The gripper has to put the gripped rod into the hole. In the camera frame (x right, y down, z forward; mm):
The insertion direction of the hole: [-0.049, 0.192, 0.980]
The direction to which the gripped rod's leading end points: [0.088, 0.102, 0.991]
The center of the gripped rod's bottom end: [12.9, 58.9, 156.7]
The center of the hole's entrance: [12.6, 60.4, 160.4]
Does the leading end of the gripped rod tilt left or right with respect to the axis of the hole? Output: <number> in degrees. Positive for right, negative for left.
8
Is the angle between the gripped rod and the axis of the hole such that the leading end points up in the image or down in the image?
up
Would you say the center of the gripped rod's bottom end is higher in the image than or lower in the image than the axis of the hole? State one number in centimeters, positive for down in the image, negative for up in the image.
-0.07
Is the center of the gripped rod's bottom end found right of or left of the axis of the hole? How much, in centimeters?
0.01 cm right
